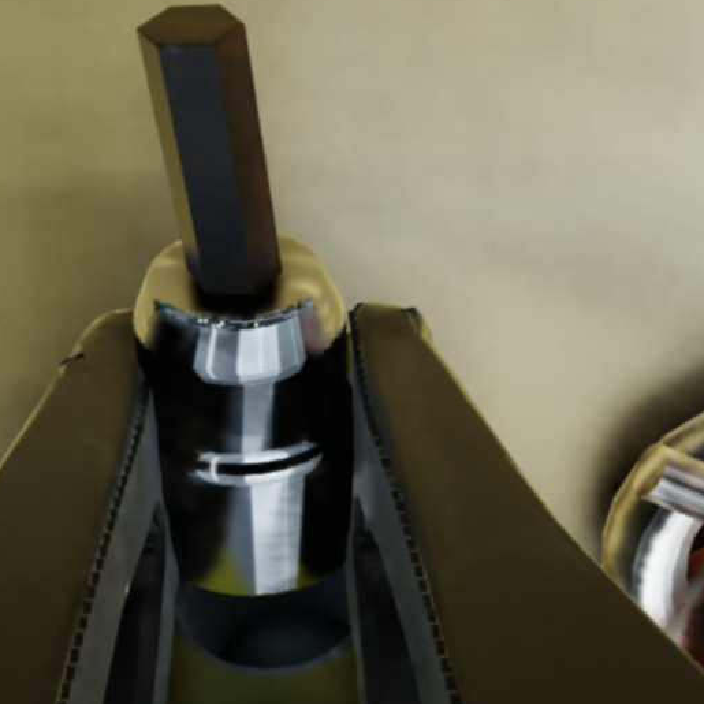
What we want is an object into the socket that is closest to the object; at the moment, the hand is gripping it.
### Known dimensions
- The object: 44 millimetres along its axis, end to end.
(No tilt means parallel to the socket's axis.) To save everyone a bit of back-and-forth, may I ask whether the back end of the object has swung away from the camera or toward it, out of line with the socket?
Away
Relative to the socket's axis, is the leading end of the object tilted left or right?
left
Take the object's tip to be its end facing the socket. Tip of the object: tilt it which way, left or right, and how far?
7° to the right
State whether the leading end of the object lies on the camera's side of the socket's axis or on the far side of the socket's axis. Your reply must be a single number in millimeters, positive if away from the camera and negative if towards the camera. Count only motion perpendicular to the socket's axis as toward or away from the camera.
-0.1
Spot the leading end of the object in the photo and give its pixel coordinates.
(255,527)
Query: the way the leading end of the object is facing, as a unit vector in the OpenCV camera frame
[0.05, 0.75, 0.66]
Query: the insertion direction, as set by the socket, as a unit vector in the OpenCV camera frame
[0.09, 0.55, 0.83]
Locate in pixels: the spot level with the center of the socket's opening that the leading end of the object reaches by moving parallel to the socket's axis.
(270,577)
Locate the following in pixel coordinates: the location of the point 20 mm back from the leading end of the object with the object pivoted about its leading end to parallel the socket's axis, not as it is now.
(217,400)
